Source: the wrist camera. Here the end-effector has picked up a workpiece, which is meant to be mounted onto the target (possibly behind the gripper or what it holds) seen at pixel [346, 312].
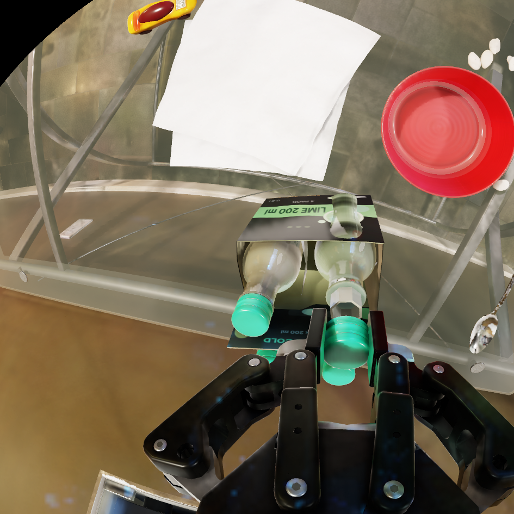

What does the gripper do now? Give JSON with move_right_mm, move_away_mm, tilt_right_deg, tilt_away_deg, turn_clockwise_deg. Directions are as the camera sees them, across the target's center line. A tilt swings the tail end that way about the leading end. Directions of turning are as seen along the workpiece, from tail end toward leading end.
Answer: {"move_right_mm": -0.1, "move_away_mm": 4.3, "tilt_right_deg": 0, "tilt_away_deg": -2, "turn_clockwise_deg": 0}
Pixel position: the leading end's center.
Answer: [346, 332]
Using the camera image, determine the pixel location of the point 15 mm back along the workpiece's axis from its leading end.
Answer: [346, 354]
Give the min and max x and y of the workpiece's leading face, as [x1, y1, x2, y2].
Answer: [322, 315, 369, 347]
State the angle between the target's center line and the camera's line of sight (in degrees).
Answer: 41°
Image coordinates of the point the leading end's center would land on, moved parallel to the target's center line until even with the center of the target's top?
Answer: [346, 307]
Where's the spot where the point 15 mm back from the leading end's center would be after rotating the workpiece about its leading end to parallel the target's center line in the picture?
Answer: [346, 353]
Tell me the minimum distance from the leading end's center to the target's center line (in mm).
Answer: 4.3 mm
